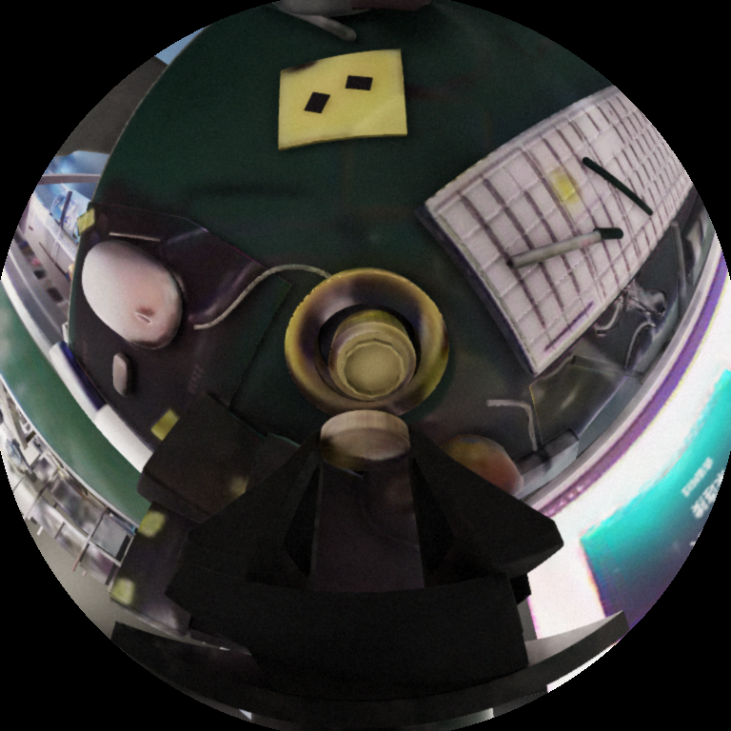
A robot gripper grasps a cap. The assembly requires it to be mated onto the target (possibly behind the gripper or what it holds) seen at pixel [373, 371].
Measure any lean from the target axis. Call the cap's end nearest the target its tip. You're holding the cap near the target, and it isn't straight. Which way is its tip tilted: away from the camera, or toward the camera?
toward

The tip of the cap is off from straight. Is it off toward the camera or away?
toward

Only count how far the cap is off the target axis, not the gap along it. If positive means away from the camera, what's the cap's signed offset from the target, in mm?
+14 mm

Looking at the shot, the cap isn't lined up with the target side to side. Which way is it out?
Left
